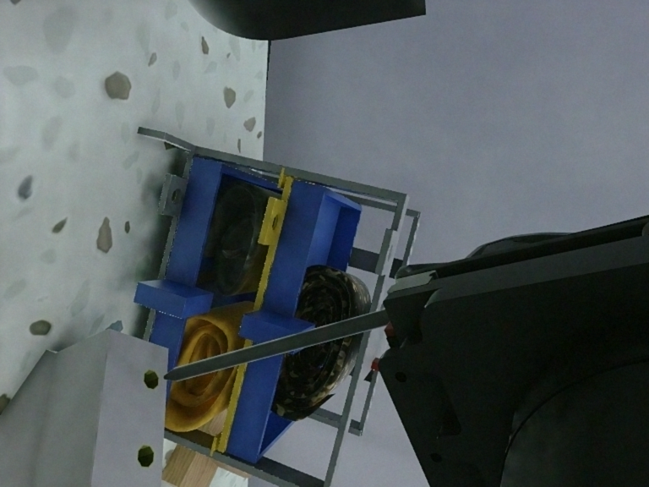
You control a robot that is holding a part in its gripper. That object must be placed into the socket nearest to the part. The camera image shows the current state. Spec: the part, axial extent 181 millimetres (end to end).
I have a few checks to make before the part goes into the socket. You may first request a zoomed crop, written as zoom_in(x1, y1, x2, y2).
zoom_in(110, 300, 230, 420)
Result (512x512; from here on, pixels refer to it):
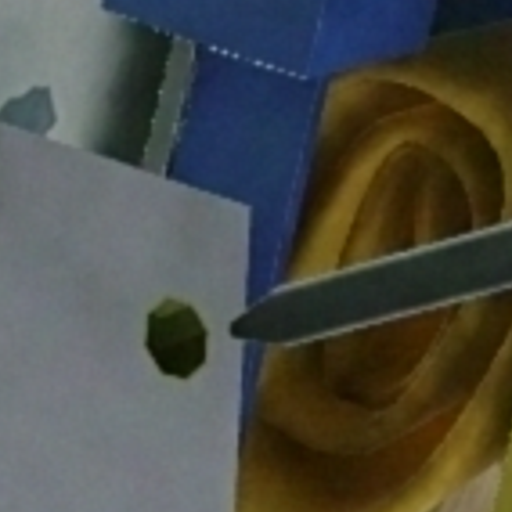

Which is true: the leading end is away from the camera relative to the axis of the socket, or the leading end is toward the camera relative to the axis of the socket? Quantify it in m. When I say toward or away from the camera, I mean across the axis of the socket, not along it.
toward, 0.0035 m

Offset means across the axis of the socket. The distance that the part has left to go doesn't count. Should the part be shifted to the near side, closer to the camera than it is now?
No

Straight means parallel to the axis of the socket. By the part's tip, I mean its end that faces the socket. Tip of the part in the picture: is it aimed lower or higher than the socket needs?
higher

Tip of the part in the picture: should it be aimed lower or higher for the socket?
lower

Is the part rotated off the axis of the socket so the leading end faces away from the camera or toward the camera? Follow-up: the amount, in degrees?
0 deg
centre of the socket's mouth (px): (176, 338)
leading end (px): (234, 330)
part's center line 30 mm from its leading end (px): (443, 273)
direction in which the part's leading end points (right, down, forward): [-0.87, 0.31, 0.38]
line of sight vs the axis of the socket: 45 deg
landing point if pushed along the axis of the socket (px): (158, 359)
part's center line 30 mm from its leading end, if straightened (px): (437, 252)
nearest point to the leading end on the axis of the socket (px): (251, 309)
